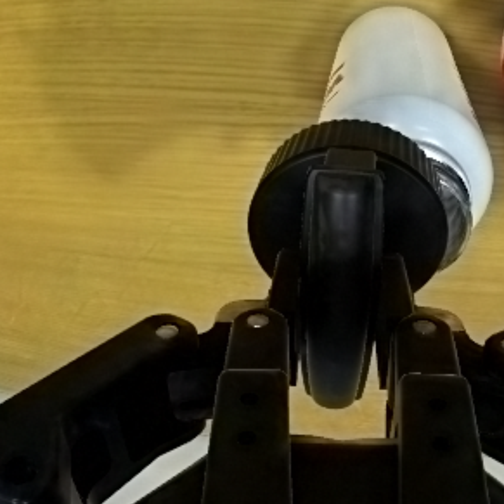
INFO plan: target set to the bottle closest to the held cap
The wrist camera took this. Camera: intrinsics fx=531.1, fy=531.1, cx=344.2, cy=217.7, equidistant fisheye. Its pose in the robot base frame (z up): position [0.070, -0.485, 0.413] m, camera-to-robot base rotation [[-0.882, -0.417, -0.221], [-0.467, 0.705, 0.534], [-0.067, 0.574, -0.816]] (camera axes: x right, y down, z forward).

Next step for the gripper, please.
Move the held cap 21.1 mm right and 26.9 mm away from the camera. Then slide it straight on.
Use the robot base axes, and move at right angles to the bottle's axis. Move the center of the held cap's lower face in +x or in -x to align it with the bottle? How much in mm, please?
-x, 31.5 mm
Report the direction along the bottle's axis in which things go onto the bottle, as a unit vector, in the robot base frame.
[0.00, 0.00, -1.00]
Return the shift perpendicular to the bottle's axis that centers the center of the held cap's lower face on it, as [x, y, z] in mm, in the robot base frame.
[-31.5, 13.3, 0.0]
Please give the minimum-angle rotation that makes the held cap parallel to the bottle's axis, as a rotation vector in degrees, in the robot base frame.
[-1, -1, 0]
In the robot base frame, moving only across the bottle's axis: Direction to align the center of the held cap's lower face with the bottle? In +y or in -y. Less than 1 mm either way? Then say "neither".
+y
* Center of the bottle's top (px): (403, 230)
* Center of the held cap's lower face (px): (351, 203)
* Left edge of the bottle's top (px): (334, 229)
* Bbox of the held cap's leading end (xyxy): [260, 118, 443, 273]
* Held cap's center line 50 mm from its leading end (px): (340, 294)
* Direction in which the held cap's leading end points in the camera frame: [0.07, -0.56, 0.83]
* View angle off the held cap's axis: 32.4 degrees
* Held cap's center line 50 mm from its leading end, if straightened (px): (341, 297)
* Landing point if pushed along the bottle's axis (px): (353, 175)
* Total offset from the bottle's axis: 34.2 mm
